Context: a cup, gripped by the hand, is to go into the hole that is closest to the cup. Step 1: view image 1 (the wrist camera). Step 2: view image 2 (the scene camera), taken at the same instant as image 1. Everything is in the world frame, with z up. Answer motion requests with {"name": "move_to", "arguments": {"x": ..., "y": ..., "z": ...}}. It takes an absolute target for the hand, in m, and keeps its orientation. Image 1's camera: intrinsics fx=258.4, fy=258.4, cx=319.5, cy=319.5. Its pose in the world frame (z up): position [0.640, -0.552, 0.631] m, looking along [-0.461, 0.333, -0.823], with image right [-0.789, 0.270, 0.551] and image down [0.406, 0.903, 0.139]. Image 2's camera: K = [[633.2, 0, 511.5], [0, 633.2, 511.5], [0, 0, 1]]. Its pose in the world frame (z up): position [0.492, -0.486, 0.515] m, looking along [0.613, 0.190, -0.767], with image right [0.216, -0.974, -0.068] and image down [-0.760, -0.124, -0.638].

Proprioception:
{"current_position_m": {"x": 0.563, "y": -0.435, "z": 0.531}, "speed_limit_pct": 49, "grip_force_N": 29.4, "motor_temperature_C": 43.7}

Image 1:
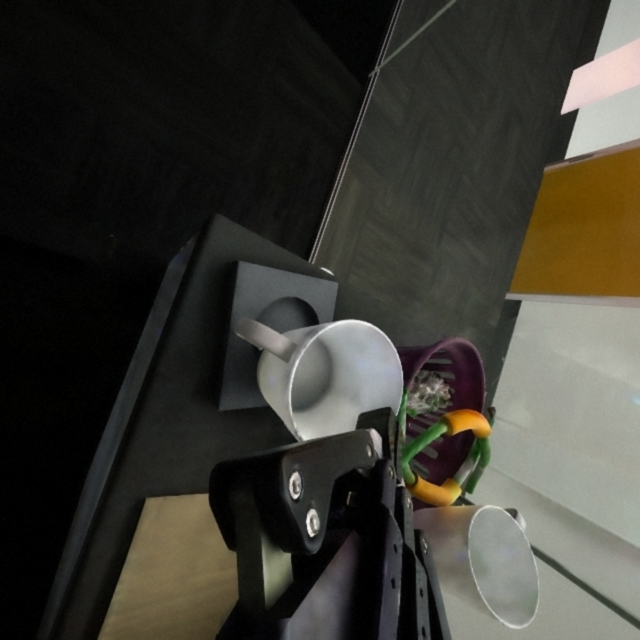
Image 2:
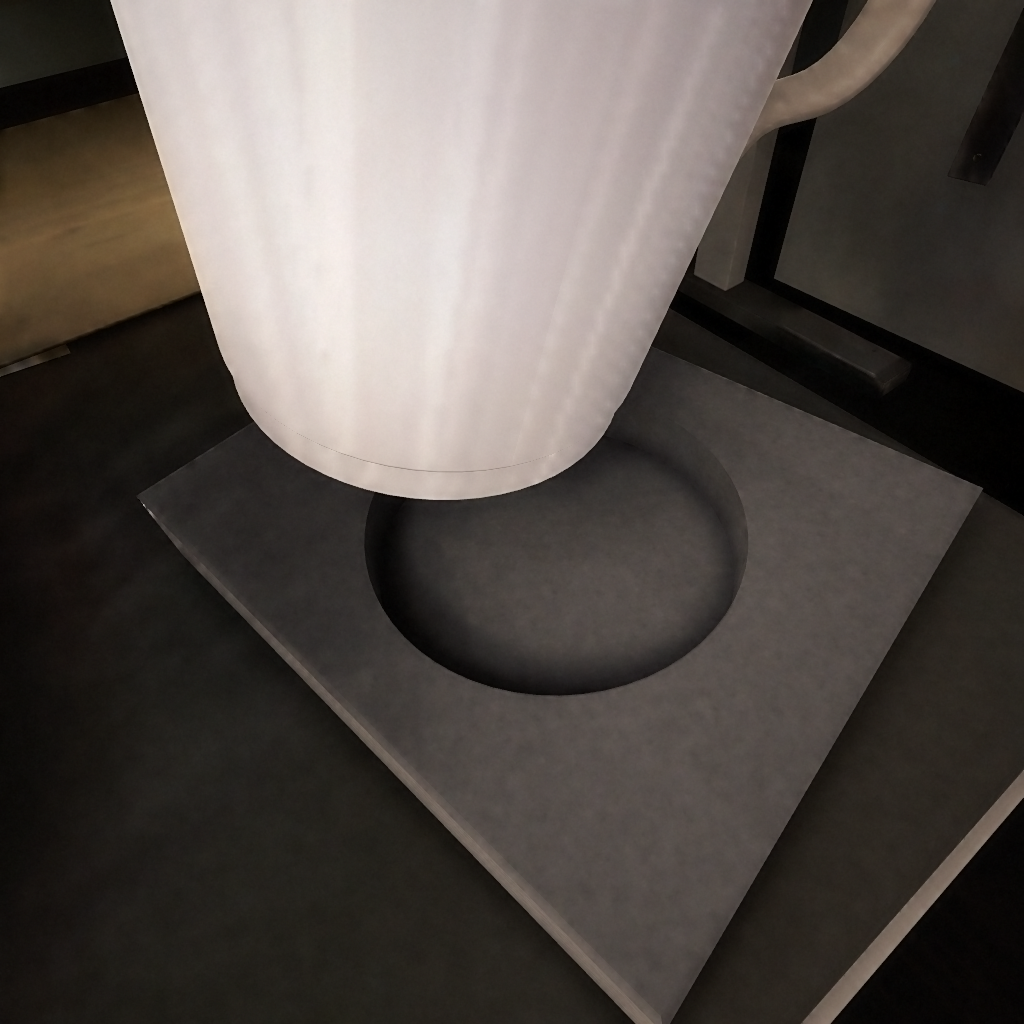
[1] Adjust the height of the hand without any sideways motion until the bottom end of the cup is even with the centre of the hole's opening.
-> {"name": "move_to", "arguments": {"x": 0.563, "y": -0.435, "z": 0.509}}

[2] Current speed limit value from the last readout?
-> 49%

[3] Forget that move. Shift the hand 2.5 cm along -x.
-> {"name": "move_to", "arguments": {"x": 0.538, "y": -0.435, "z": 0.531}}
